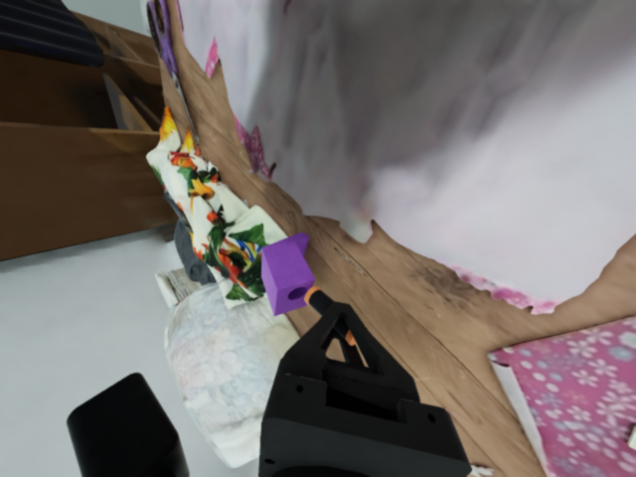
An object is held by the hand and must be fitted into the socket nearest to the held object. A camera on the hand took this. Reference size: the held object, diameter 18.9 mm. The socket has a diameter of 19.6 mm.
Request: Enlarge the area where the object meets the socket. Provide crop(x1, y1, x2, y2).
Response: crop(260, 250, 370, 360)
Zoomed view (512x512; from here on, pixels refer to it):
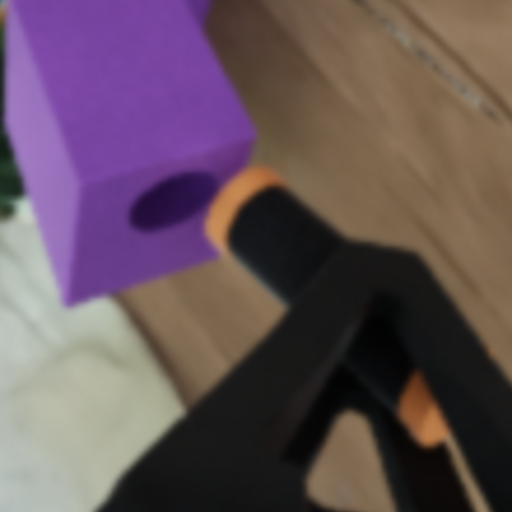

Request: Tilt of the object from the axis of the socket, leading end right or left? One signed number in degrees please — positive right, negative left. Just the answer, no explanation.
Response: -18

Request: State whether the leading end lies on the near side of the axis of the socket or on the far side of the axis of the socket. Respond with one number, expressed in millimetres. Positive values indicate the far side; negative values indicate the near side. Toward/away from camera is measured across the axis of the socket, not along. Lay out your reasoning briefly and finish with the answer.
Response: Leading end at [240, 204], socket at [173, 201]
Gap along the axis ≈ 5.6 mm
Pushed straight in, it lands at [229, 182]
Its miss has a component of 8.5 px to the far side
Scale that way ≈ 2.28 px/mm
Offset = 8.5 / 2.28 = 3.7 mm
Final answer: 3.7

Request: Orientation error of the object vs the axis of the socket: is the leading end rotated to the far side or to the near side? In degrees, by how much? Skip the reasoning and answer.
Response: far side, 8 degrees
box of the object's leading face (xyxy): [204, 165, 274, 243]
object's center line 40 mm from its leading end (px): [384, 332]
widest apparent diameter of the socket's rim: 97 px
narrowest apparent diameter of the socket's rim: 46 px
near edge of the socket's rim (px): [162, 180]
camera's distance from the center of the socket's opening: 19.5 cm
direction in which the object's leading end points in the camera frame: [-0.67, -0.39, 0.63]
